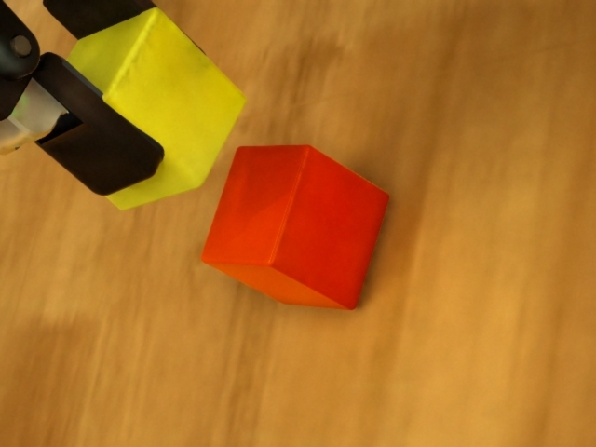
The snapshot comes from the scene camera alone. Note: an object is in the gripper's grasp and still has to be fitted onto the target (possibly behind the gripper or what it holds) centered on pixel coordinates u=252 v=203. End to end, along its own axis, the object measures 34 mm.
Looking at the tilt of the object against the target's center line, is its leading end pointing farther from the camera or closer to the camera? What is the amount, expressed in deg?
closer, 6°

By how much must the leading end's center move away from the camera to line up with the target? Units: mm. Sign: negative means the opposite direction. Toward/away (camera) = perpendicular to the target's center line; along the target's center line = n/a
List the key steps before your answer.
Leading end at (184, 155), target at (252, 203)
Gap along the axis ≈ 23.3 mm
Pushed straight on, it lands at (250, 192)
Its miss has a component of 6.7 px farther from the camera
Scale that way ≈ 2.39 px/mm
Offset = 6.7 / 2.39 = 2.8 mm
So: -2.8

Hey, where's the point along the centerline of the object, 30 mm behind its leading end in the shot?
(102, 76)

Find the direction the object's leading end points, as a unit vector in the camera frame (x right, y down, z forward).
[0.60, 0.59, 0.54]
